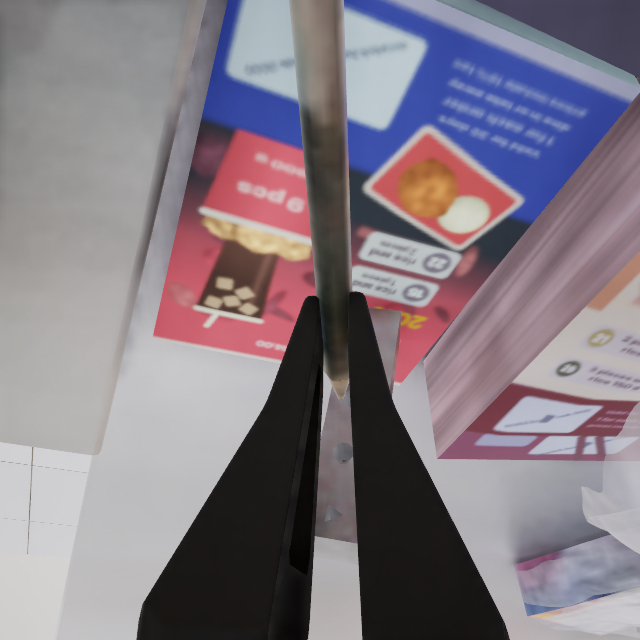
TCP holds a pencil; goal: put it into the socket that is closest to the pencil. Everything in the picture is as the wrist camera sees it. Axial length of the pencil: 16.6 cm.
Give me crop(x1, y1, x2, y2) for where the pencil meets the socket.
crop(270, 310, 420, 460)
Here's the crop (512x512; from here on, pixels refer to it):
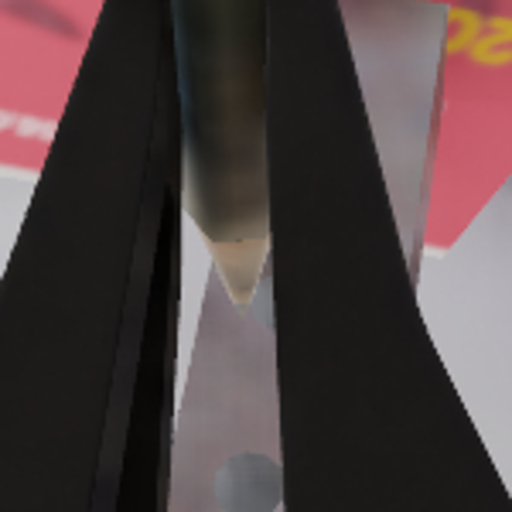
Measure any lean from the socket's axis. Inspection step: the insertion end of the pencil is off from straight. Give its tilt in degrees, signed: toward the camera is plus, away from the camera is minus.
4°
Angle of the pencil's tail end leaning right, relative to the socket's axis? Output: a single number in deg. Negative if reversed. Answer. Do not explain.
0
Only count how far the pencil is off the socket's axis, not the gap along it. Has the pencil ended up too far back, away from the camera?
Yes
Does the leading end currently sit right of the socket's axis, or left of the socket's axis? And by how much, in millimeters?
right, 0.5 mm
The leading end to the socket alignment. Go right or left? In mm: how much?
left, 0.5 mm
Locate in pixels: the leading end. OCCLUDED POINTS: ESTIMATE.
[243, 322]
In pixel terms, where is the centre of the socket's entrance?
[249, 485]
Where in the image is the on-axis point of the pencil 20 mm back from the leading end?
[233, 171]
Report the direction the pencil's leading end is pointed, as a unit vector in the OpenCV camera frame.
[0.06, 0.68, 0.73]
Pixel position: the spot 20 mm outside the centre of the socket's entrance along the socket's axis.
[240, 375]
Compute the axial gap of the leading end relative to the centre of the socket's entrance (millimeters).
19.2 mm
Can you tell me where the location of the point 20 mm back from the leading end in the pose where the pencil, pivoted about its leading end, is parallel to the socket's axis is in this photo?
[232, 187]
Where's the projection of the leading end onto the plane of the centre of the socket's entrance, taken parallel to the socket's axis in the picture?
[251, 429]
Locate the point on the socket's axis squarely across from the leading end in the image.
[241, 380]
